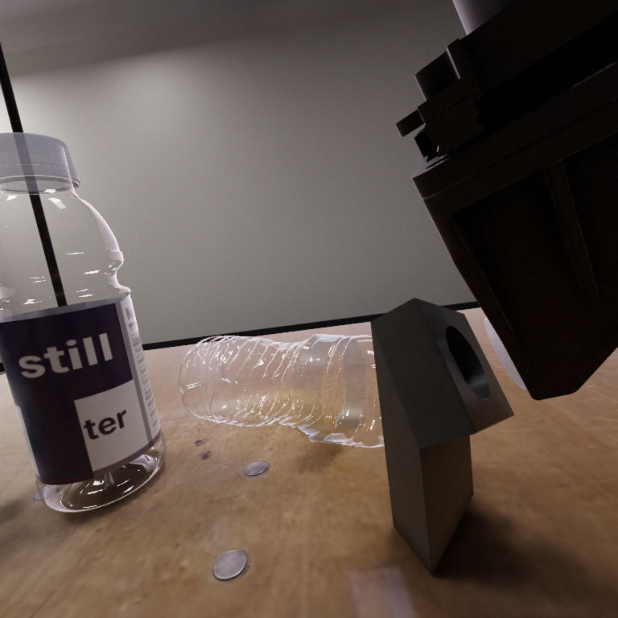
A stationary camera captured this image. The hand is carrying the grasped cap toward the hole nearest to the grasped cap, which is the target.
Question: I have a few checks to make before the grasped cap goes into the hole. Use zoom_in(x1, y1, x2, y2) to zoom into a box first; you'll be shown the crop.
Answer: zoom_in(400, 290, 560, 450)
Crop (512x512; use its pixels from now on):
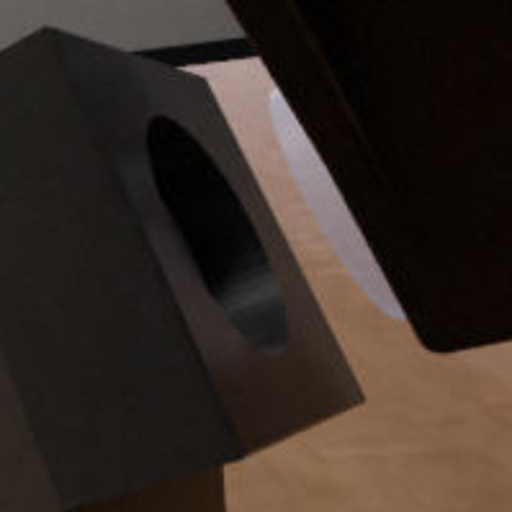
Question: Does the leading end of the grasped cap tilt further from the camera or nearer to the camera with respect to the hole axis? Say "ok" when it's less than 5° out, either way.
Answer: ok
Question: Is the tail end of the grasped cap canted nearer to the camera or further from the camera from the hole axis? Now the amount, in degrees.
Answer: 0°
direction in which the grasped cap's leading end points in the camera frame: [-0.70, 0.46, 0.55]
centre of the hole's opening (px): (218, 230)
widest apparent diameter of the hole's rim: 269 px
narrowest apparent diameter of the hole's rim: 73 px
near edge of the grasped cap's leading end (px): (311, 212)
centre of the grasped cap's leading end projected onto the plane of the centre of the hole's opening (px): (229, 243)
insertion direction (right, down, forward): [-0.70, 0.46, 0.54]
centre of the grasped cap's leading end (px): (338, 200)
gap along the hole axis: 12.8 mm
